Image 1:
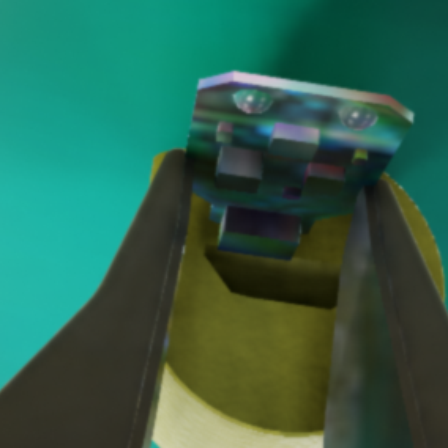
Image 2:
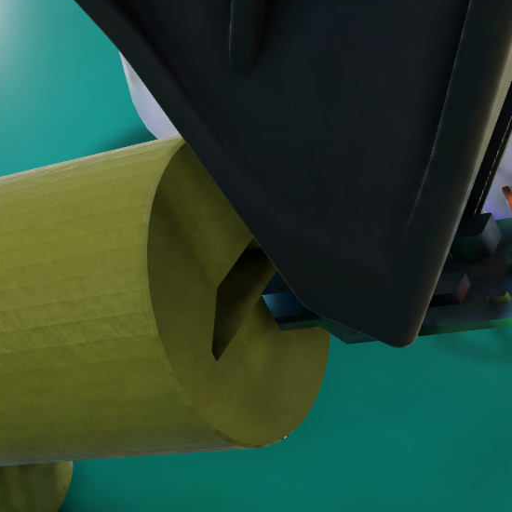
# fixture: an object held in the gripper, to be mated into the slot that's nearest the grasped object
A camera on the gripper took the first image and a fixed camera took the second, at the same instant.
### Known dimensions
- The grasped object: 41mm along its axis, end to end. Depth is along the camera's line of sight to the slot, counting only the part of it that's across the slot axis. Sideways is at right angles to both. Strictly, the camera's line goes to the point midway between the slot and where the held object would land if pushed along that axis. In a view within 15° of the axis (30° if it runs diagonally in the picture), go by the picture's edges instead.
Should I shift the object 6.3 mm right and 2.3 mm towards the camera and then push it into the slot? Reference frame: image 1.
Yes. It's already straight, so go ahead.
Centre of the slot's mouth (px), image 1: [293, 280]
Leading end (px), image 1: [255, 239]
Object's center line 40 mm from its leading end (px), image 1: [308, 106]
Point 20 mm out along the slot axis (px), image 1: [322, 231]
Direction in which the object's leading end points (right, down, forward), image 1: [-0.09, 0.31, 0.95]
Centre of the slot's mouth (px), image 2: [244, 284]
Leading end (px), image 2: [281, 288]
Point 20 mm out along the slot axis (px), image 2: [401, 260]
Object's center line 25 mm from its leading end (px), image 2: [482, 260]
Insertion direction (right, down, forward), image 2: [-0.70, 0.18, 0.69]
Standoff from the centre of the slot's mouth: 0.7 mm
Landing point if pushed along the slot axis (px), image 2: [276, 289]
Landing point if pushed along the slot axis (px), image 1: [255, 240]
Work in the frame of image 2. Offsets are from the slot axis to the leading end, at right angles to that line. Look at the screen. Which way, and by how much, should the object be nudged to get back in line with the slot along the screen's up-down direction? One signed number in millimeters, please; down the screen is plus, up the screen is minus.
-1.1 mm
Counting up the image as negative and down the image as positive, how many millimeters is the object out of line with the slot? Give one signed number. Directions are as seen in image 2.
+1.1 mm
